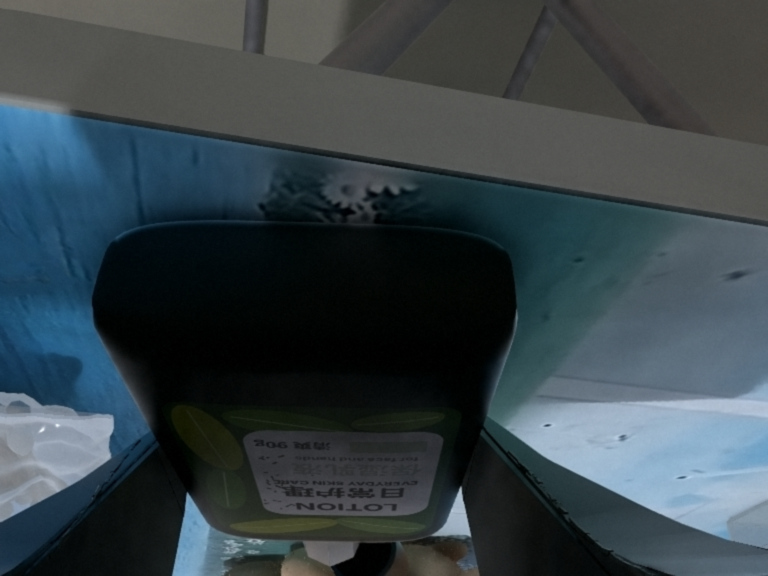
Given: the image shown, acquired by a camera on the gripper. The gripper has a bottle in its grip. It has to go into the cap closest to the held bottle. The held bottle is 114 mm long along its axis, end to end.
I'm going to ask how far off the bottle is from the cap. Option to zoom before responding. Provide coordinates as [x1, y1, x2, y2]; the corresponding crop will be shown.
[180, 346, 410, 576]
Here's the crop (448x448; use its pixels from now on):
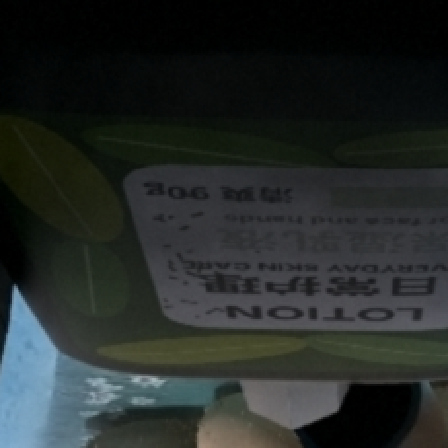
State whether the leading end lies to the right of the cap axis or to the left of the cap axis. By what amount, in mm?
2.4 mm left
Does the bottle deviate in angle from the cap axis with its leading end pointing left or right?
left
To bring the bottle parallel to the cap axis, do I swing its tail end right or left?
left
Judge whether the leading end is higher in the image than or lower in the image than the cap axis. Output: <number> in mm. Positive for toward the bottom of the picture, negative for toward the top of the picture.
2.8
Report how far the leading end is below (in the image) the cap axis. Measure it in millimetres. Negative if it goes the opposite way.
2.8
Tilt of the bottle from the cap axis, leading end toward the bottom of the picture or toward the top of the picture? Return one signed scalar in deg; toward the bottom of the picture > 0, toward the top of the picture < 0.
2
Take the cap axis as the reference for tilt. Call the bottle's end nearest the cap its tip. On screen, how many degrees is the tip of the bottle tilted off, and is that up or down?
2°, down
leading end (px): (295, 365)
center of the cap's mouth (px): (353, 394)
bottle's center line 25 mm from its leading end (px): (289, 303)
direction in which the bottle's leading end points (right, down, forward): [-0.03, 0.58, 0.81]
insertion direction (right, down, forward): [0.17, 0.55, 0.82]
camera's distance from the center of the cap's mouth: 22.7 cm
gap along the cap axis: 27.3 mm
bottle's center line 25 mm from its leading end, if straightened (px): (247, 310)
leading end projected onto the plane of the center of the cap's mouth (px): (337, 413)
